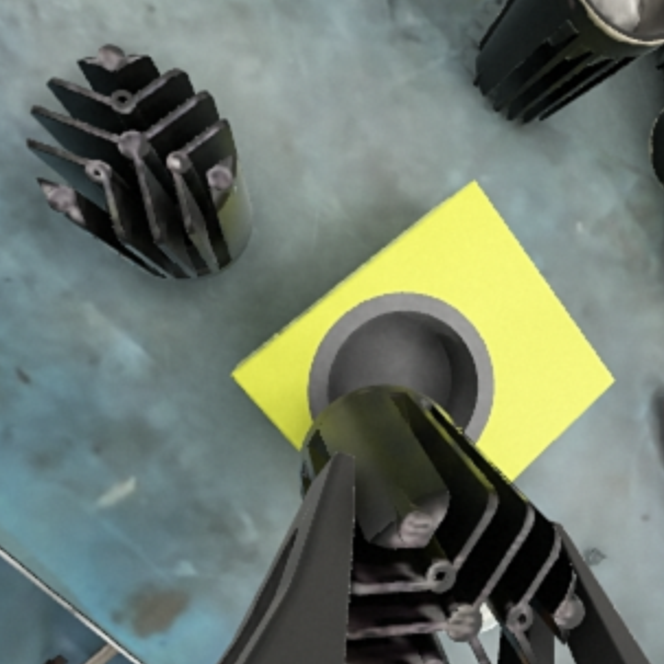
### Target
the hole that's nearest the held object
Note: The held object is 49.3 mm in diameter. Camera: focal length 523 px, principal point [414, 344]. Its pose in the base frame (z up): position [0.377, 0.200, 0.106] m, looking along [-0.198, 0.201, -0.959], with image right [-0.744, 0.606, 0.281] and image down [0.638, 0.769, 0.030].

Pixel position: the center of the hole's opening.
[405, 388]
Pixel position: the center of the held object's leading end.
[381, 464]
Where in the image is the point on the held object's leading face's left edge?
[297, 469]
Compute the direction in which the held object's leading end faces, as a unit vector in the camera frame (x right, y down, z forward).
[-0.24, -0.13, 0.96]
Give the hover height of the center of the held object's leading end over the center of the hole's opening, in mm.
8.9 mm
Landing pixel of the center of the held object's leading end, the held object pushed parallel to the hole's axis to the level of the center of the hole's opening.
[375, 457]
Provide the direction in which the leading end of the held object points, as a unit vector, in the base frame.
[-0.09, -0.05, -0.99]
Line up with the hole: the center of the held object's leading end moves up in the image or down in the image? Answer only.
up
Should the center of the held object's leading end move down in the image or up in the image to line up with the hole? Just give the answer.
up
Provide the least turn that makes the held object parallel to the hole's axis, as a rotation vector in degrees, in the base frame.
[3, -5, 0]
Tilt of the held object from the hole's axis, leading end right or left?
right
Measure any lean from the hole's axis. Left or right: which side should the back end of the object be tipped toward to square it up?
Right
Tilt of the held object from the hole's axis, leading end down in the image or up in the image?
up
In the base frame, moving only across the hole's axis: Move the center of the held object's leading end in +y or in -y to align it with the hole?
-y
